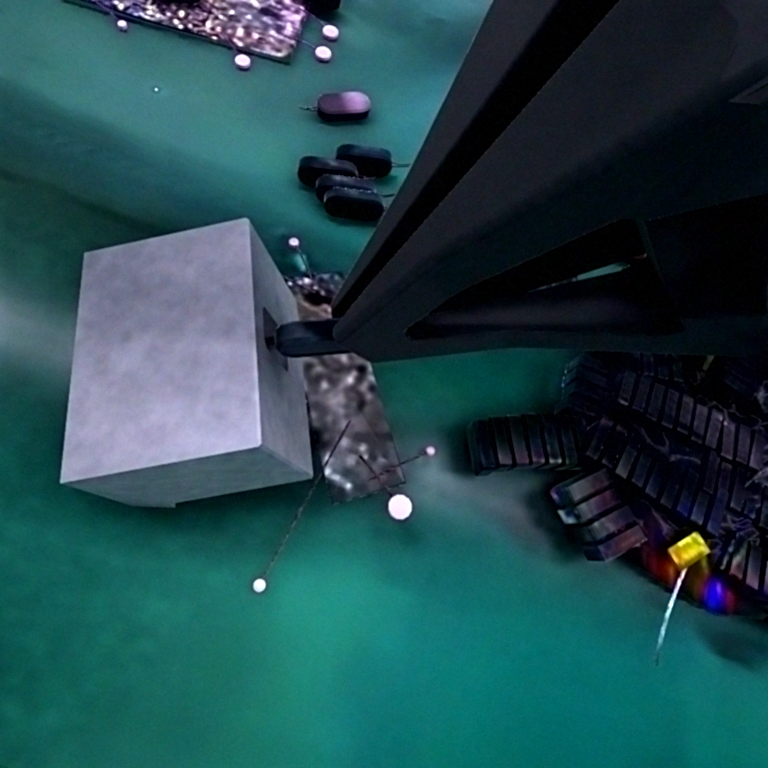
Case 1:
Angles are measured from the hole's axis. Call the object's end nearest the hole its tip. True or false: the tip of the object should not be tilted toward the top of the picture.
True
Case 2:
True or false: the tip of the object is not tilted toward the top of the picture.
False
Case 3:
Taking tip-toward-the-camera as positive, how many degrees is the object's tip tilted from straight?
9 degrees
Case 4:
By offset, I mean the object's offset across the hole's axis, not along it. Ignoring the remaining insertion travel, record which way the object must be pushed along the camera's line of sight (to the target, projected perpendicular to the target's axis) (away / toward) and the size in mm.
Away, 2.6 mm
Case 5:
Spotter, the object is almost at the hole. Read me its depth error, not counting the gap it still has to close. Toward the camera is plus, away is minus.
+2.6 mm
